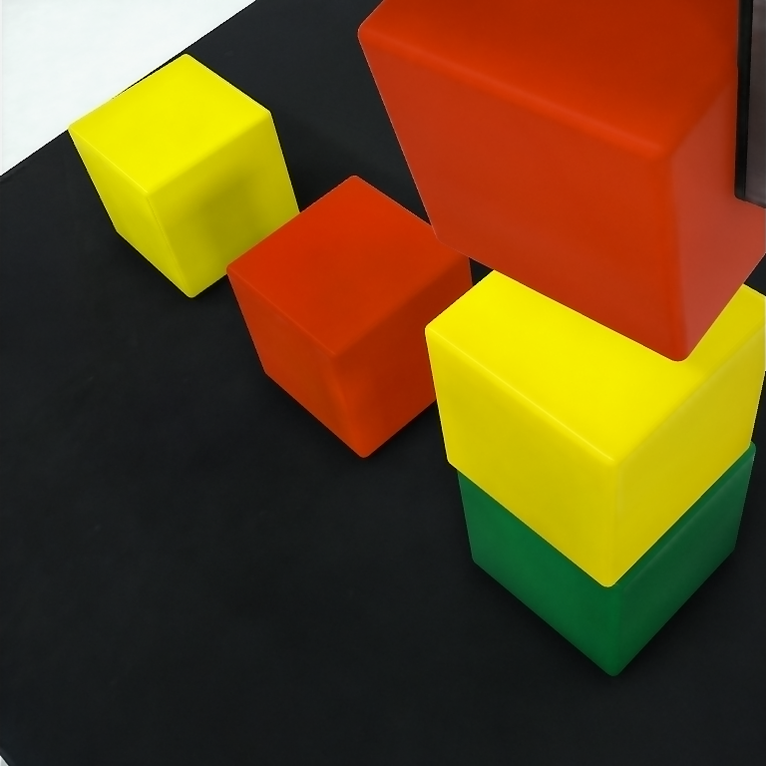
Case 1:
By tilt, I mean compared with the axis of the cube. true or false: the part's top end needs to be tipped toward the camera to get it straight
false

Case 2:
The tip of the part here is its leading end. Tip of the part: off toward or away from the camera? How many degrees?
Away, 8°

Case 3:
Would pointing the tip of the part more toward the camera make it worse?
No

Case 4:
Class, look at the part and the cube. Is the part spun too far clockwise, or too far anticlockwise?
anticlockwise

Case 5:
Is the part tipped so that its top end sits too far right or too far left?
left

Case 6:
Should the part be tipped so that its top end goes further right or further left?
right

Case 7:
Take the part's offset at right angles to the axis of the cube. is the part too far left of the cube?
no

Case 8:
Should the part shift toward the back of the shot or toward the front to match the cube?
Toward the back

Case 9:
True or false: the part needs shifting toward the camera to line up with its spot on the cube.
False
